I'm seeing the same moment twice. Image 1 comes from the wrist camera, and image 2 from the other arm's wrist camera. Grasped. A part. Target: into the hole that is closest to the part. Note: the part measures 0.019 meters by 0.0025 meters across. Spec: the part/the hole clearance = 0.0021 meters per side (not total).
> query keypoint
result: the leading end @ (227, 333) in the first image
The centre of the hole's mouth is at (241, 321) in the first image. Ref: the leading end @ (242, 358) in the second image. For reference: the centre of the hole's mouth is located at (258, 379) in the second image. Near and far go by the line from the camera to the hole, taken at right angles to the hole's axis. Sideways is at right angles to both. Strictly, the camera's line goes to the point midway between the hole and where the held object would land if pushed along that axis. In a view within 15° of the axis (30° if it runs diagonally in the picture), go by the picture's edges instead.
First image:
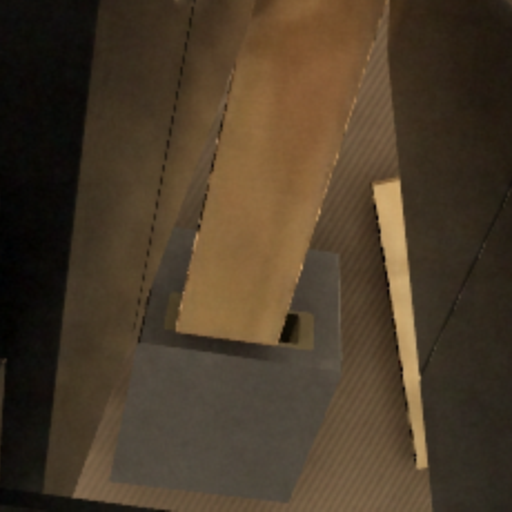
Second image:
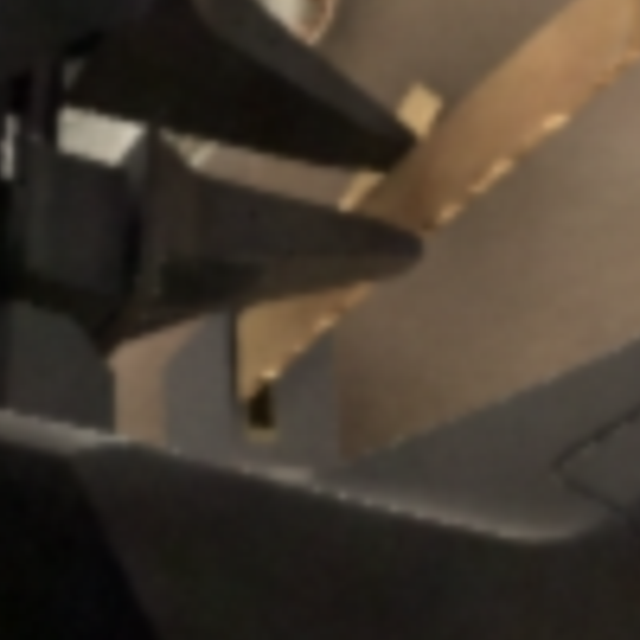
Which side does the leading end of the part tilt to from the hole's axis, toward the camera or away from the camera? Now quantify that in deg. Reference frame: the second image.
toward, 1.0 degrees
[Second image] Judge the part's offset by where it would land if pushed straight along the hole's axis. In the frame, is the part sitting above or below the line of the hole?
Above
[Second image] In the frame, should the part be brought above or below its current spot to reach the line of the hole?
Below
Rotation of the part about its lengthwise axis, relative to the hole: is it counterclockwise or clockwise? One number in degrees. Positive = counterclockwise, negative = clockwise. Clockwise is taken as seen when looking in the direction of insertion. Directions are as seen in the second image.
+0.2
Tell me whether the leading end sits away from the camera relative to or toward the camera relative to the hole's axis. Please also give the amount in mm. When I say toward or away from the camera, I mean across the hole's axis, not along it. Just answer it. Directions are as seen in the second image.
toward, 1.7 mm
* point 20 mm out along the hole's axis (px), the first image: (262, 251)
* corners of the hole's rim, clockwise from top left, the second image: (244, 328), (269, 333), (273, 430), (248, 425)
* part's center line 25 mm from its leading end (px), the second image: (284, 318)
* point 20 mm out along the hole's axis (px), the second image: (291, 348)
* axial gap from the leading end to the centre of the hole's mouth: 3.1 mm
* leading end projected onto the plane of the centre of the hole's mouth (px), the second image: (238, 363)
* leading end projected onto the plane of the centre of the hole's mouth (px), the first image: (224, 343)
